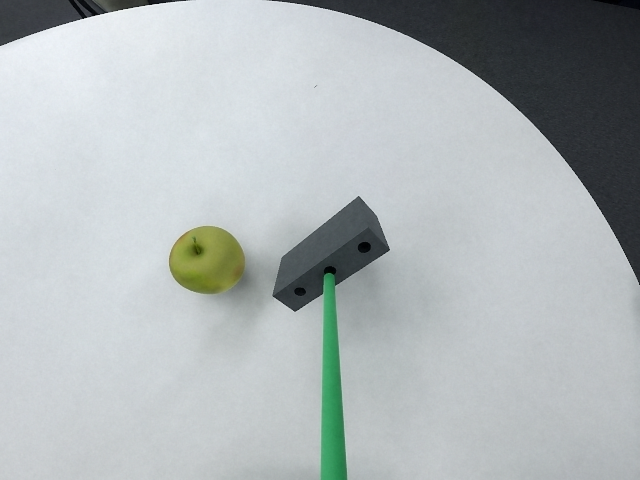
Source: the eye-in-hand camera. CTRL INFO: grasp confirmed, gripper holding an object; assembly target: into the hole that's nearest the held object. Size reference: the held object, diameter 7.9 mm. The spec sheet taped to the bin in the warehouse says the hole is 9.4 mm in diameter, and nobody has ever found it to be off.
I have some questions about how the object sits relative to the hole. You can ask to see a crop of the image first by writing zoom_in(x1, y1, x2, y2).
zoom_in(280, 240, 380, 340)
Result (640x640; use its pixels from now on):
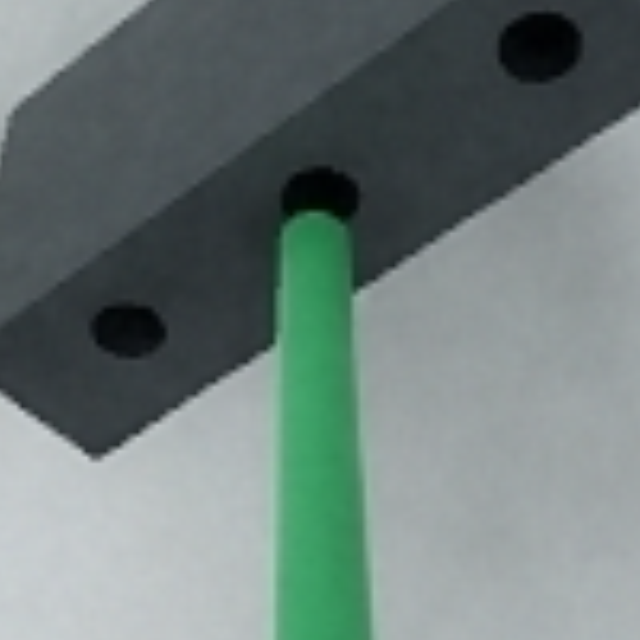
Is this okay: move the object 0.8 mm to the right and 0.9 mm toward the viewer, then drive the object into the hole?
Not yet. Swing the object's back end 12° away from the viewer, pivoting on its leading end. Then make that move, and guide it straight in.
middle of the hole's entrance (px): (320, 198)
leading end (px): (314, 242)
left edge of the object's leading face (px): (280, 242)
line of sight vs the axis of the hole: 40°
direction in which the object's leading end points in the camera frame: [0.02, -0.36, 0.93]
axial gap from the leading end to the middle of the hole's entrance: 6.5 mm
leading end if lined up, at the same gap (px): (321, 236)
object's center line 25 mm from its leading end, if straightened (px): (318, 410)
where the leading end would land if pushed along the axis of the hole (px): (313, 204)
